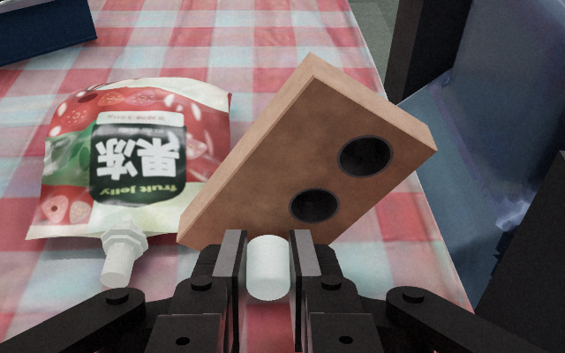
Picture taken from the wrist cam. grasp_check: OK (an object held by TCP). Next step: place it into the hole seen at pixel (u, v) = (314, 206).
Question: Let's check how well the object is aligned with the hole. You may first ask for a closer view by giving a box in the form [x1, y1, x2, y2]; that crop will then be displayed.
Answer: [200, 110, 410, 320]
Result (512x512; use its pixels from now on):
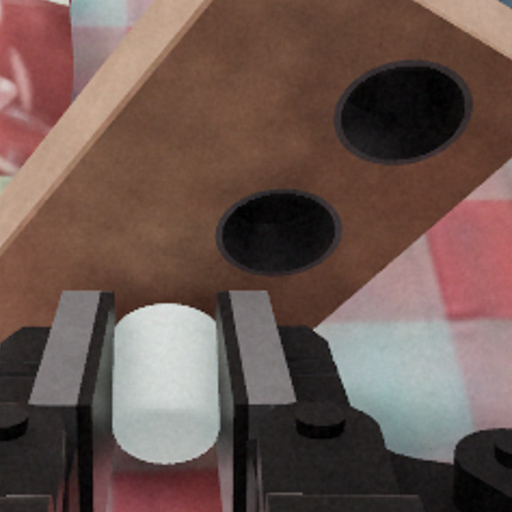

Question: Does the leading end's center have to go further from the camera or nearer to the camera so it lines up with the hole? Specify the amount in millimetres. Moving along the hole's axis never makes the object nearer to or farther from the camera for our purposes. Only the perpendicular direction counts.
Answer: nearer, 6.0 mm

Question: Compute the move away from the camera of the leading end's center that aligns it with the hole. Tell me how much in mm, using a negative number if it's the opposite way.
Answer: -6.0

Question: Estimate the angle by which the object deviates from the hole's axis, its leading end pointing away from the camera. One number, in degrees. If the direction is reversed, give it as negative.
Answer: 0

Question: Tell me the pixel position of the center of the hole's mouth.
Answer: (278, 234)

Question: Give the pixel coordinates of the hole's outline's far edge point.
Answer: (279, 272)

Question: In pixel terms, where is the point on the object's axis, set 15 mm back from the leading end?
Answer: (166, 431)

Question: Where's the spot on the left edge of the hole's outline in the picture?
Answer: (221, 237)

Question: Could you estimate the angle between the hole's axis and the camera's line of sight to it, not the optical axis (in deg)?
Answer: 47°

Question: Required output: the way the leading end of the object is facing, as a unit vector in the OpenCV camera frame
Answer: [-0.01, -0.68, 0.73]

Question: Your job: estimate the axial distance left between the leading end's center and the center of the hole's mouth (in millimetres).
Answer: 12.5 mm

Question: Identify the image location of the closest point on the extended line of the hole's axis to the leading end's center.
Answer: (286, 302)

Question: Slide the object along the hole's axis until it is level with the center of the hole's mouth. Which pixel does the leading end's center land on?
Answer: (166, 269)
